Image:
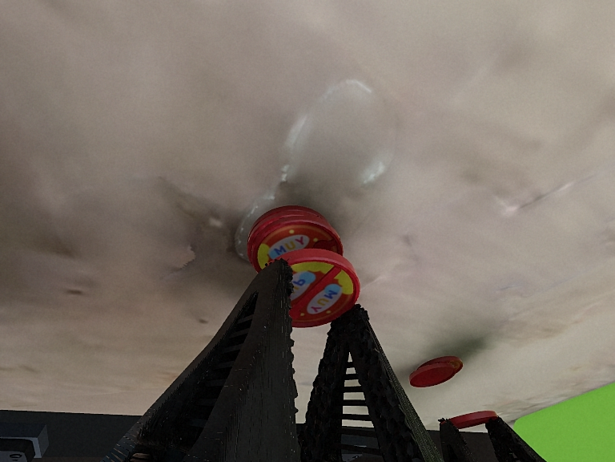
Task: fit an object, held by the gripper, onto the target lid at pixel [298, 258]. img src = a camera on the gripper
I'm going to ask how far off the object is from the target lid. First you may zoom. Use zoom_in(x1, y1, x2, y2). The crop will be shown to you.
zoom_in(200, 160, 400, 360)
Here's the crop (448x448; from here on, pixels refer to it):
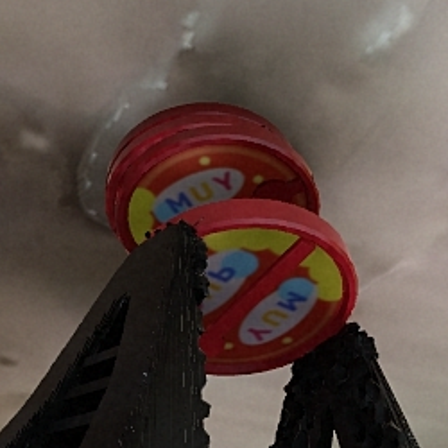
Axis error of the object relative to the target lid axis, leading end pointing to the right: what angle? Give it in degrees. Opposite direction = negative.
0
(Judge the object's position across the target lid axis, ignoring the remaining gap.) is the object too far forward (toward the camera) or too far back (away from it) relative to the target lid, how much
too far back, 3.8 mm
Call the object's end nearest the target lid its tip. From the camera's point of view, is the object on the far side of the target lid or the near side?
The far side
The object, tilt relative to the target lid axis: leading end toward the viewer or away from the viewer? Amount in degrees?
away, 1°
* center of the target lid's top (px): x=219, y=221
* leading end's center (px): x=239, y=285
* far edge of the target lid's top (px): x=227, y=289
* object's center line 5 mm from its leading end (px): x=242, y=303
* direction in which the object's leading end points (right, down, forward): [-0.10, -0.58, 0.81]
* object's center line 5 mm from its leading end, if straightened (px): x=242, y=303
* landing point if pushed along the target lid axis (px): x=233, y=231
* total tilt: 1°
